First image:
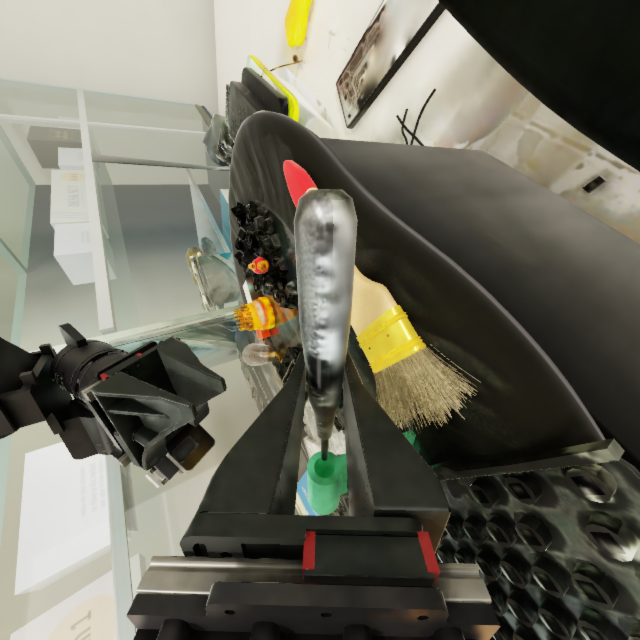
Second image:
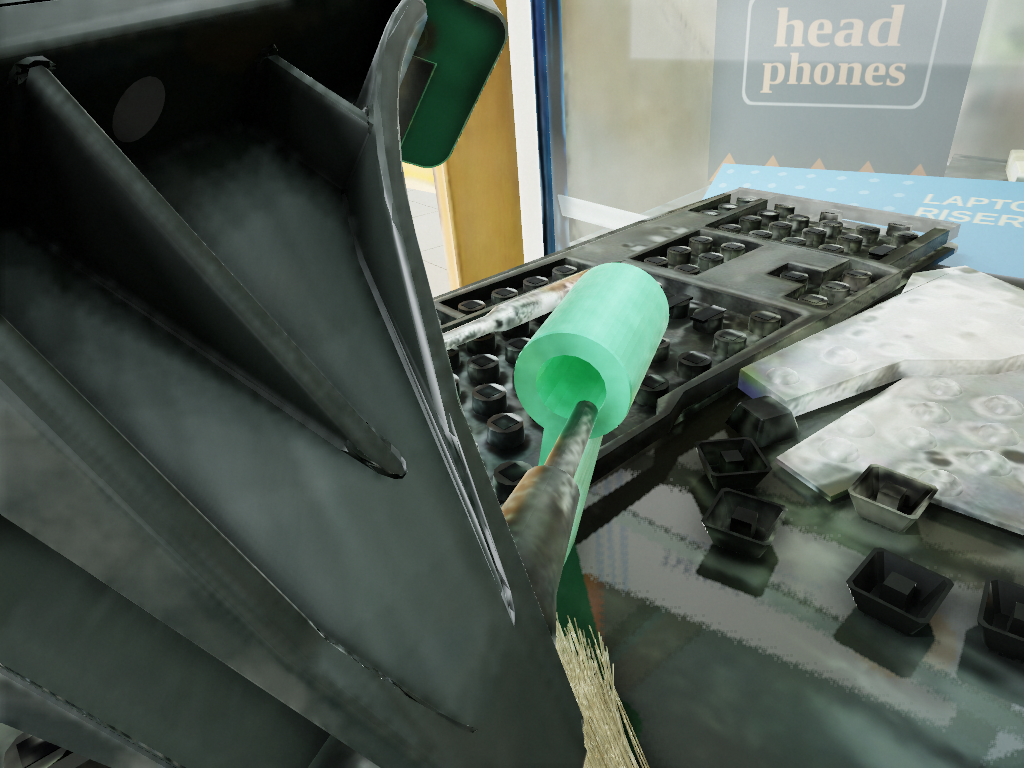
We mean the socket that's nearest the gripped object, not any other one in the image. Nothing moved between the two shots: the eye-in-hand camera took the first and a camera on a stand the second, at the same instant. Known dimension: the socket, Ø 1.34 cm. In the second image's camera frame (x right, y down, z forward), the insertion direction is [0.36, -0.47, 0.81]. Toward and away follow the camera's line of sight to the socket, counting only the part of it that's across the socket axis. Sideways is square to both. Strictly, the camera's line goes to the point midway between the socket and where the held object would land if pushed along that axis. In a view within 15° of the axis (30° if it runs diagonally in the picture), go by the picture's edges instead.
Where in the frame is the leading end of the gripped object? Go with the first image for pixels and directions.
[324, 457]

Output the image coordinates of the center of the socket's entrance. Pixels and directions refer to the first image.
[324, 467]

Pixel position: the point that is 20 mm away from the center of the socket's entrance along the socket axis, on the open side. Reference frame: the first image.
[324, 447]

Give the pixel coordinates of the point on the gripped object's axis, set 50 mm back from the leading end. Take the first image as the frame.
[324, 399]

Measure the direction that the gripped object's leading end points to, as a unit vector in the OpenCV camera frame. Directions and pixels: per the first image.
[0.01, 0.89, 0.46]

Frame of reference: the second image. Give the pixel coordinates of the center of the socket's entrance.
[570, 388]

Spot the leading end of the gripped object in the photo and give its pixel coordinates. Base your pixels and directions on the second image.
[586, 410]

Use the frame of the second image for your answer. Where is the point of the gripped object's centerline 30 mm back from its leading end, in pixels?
[537, 519]

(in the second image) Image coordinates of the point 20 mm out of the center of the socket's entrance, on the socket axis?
[533, 448]

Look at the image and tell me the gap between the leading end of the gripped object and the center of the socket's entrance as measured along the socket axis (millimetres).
2.9 mm

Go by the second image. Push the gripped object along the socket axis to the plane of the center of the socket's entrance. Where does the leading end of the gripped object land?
[590, 403]

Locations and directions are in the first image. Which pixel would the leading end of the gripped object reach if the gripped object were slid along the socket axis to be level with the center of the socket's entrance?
[324, 460]

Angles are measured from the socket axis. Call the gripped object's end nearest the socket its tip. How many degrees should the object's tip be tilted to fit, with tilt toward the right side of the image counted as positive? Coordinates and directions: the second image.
3°

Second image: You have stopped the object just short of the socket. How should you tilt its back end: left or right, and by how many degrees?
Left, 3°

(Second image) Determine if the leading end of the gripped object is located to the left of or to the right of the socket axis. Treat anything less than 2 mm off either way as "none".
right

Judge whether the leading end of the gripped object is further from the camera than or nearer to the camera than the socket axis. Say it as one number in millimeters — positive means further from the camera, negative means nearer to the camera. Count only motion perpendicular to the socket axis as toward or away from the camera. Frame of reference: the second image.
+0.6

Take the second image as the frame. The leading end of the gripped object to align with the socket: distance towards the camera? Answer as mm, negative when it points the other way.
+0.6

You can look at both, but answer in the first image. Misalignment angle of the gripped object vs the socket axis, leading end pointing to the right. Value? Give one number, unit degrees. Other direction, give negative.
+1
